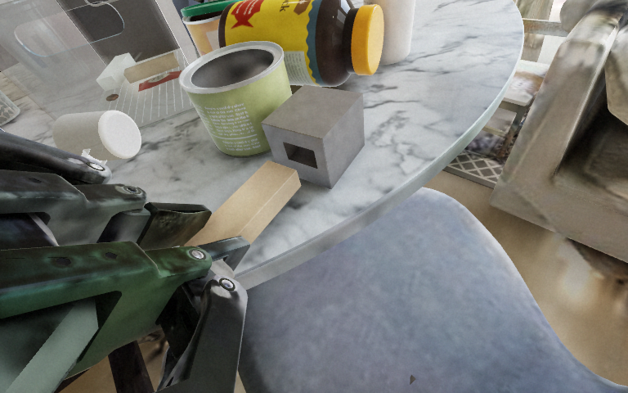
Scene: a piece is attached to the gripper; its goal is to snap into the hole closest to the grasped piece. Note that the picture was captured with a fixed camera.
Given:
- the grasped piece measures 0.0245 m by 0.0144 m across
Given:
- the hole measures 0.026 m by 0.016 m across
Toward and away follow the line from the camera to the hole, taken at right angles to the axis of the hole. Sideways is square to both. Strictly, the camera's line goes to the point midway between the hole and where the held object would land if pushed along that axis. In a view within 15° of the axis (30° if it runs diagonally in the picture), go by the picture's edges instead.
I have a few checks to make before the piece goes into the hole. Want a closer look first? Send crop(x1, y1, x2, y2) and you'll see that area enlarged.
crop(220, 130, 360, 270)
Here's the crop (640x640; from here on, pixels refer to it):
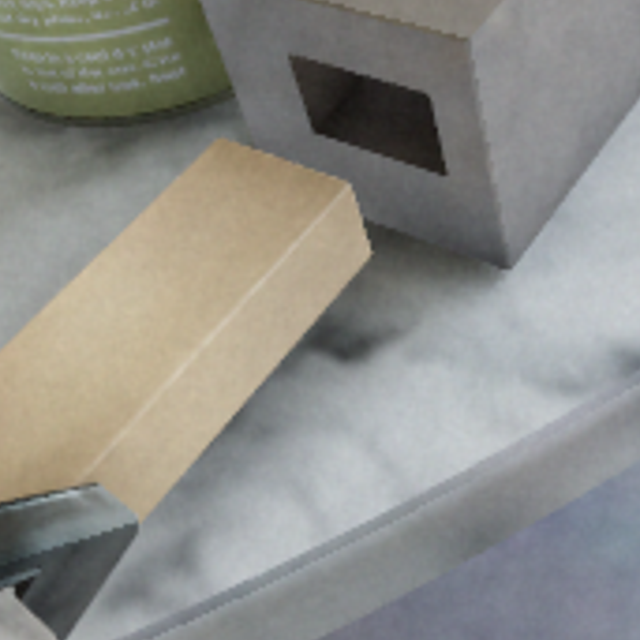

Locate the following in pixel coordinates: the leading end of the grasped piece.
(296,193)

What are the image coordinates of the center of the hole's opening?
(367,114)

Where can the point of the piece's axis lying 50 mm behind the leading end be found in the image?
(50,453)

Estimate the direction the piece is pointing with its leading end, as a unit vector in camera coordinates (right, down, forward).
[0.55, -0.68, 0.48]

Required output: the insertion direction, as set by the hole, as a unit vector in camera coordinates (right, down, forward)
[0.54, -0.70, 0.47]

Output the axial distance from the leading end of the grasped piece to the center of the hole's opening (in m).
0.0169 m

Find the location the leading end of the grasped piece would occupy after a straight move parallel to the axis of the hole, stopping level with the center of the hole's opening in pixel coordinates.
(363,120)

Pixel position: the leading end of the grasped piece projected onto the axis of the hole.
(299,188)

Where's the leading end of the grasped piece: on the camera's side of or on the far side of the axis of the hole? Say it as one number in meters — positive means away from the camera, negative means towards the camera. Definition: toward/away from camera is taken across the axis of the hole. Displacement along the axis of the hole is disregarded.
0.0018

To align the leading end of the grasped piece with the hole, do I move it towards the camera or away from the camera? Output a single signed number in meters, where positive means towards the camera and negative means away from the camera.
0.0018

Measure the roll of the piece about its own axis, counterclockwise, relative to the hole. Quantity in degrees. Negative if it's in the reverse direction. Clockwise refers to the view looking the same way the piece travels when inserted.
0
